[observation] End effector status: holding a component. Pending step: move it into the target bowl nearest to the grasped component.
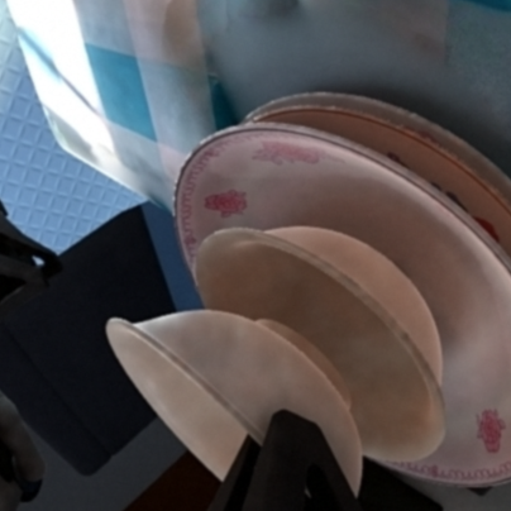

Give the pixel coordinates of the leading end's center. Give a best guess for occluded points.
(299, 368)

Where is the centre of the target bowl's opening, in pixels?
(306, 359)

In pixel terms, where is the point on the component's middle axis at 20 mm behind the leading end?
(262, 405)

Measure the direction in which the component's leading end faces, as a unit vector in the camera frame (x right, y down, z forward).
[0.68, -0.55, 0.49]

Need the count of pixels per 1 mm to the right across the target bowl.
2.7

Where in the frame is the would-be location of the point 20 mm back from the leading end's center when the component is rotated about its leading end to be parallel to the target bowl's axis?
(263, 406)

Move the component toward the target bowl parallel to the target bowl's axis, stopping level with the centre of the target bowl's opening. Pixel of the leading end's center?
(303, 363)

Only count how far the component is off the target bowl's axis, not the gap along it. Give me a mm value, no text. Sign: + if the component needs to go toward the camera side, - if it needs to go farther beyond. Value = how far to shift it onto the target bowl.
4
